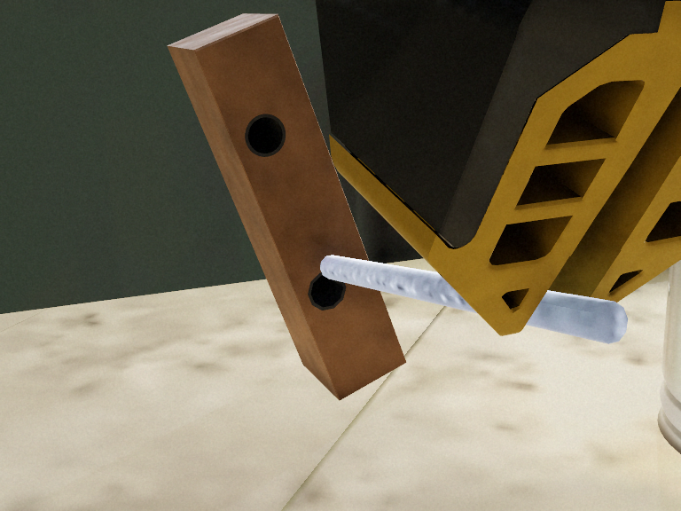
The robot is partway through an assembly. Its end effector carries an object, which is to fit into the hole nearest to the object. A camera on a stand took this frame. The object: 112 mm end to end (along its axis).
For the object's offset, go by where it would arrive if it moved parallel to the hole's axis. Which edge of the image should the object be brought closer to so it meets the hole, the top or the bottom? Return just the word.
bottom

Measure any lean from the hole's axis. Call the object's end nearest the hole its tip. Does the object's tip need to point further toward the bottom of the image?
No

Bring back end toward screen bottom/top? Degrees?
Toward screen bottom, 11°
